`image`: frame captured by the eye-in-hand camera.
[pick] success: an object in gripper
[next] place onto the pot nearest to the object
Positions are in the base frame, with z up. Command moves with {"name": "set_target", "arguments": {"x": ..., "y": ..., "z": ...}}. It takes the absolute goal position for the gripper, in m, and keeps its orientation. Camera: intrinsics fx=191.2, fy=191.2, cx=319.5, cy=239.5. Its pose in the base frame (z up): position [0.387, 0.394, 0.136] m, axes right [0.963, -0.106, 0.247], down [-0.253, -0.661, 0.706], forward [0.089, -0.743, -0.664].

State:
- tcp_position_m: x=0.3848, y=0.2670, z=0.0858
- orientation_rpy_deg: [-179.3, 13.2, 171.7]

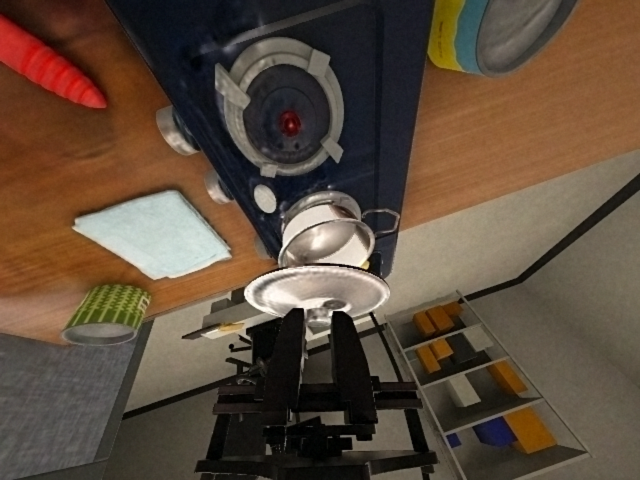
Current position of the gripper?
x=0.3848, y=0.2670, z=0.0858
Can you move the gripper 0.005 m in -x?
{"name": "set_target", "arguments": {"x": 0.3798, "y": 0.2670, "z": 0.0858}}
